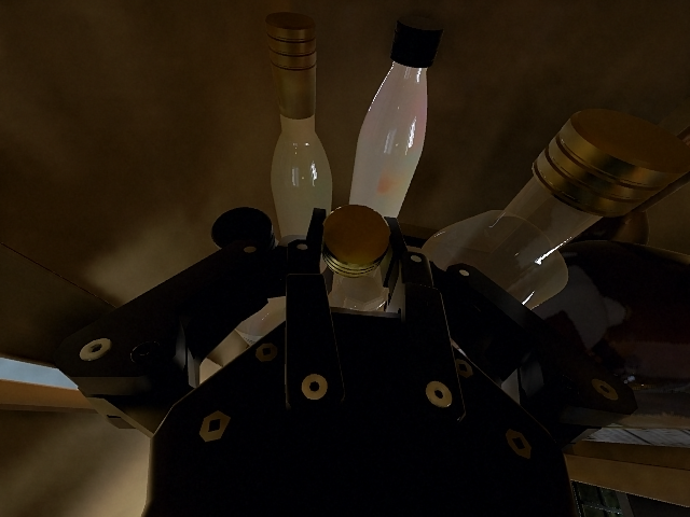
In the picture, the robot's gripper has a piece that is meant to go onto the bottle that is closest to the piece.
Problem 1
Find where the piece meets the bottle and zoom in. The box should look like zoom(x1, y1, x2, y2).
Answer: zoom(240, 170, 420, 350)
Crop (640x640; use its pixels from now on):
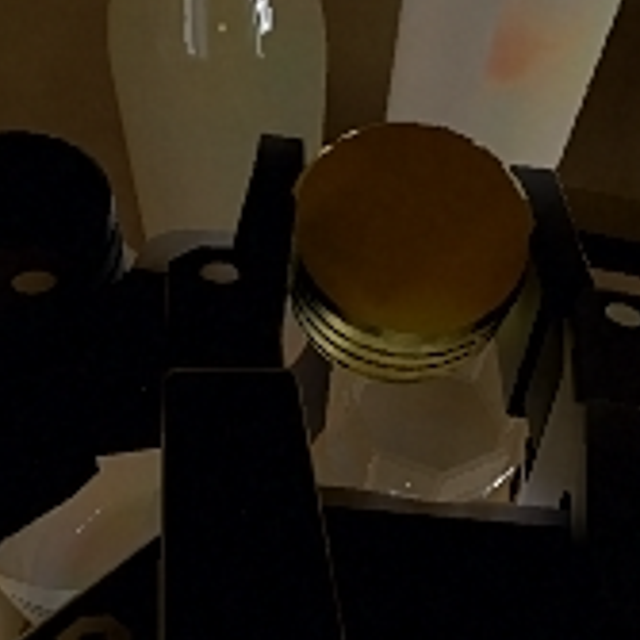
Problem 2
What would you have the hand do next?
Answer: Tilt the piece's back end 3° left and 11° farther from the camera, pivoting on its lower end. Shift the piece 9.7 mm right and 13.5 mm closer to the camera. Then slide it straight on.
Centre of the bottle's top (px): (436,388)
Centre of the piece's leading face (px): (397,278)
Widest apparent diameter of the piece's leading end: 223 px
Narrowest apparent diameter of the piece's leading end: 200 px
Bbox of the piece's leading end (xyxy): [286, 182, 507, 383]
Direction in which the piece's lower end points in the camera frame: [-0.09, 0.38, 0.92]
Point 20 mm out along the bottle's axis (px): (459,315)
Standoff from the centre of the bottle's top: 6.5 mm
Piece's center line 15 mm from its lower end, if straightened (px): (409,215)
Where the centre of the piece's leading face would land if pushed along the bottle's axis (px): (393,302)
